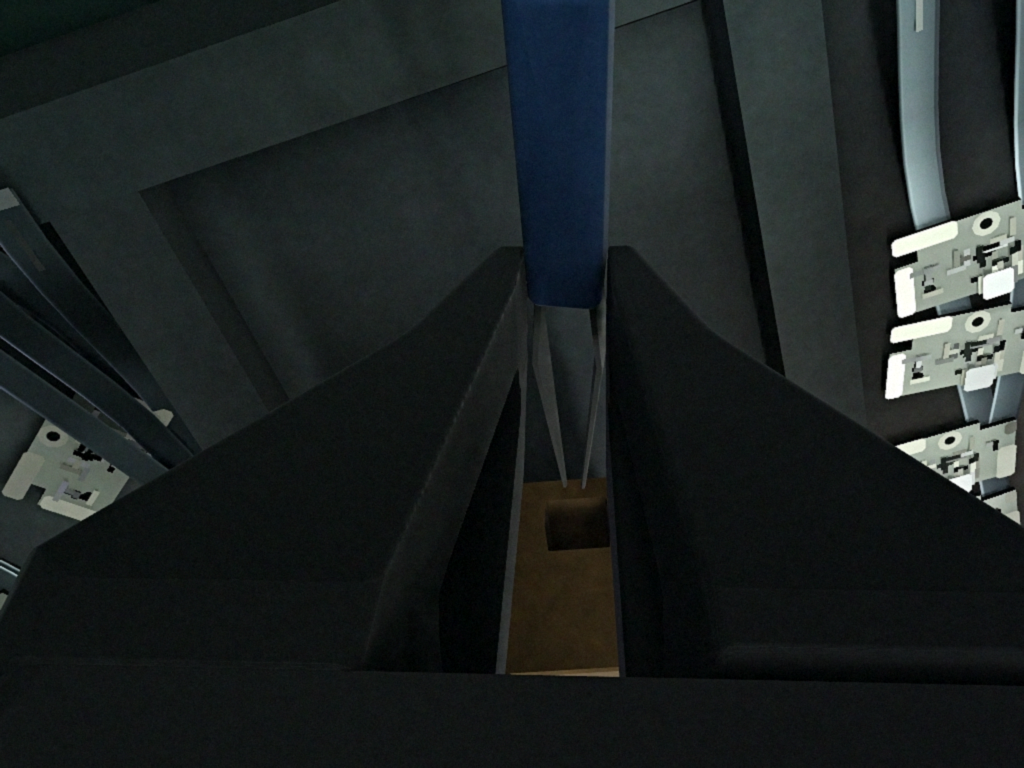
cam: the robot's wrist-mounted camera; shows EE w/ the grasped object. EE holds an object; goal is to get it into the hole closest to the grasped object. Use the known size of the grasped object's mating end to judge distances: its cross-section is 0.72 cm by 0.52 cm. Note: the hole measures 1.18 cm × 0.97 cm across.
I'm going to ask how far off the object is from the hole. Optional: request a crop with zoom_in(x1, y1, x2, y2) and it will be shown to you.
zoom_in(510, 410, 700, 600)
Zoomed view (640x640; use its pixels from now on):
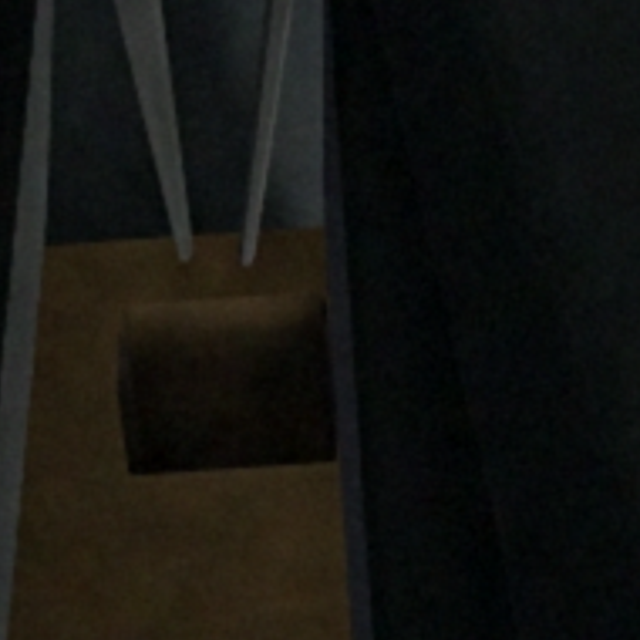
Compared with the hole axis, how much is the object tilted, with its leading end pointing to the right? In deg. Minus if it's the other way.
-1
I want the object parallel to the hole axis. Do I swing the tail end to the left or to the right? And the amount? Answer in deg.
1° left
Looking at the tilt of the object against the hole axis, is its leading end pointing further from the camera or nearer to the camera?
Further
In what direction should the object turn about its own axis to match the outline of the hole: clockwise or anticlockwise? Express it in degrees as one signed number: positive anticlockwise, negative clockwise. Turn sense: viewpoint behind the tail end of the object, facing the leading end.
9
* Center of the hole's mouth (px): (227, 382)
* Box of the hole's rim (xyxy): [112, 290, 344, 476]
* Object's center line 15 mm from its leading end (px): (213, 133)
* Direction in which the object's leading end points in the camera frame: [0.06, 0.45, 0.89]
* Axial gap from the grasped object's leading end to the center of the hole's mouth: 17.0 mm
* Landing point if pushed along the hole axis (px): (226, 383)
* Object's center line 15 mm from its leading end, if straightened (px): (204, 122)
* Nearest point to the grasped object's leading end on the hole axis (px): (216, 253)
